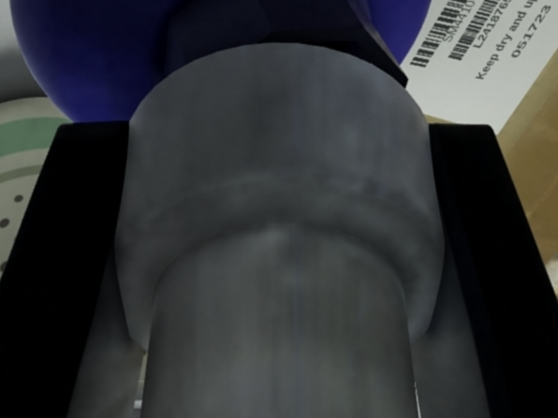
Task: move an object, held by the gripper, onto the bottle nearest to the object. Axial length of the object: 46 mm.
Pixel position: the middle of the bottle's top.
[299, 121]
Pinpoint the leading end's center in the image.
[280, 162]
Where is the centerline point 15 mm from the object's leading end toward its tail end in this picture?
[280, 294]
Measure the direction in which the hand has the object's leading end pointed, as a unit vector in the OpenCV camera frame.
[-0.06, -0.62, 0.78]
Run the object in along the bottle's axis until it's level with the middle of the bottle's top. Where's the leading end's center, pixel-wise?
[266, 131]
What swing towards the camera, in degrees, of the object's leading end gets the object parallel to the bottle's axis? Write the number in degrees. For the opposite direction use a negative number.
5
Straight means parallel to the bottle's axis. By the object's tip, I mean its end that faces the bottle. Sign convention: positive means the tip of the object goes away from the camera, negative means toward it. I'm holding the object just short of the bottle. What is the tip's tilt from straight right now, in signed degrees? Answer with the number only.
5
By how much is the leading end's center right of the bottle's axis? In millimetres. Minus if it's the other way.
-3.3
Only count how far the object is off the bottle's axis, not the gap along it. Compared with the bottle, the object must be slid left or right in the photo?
Right
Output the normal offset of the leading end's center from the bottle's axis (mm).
3.4
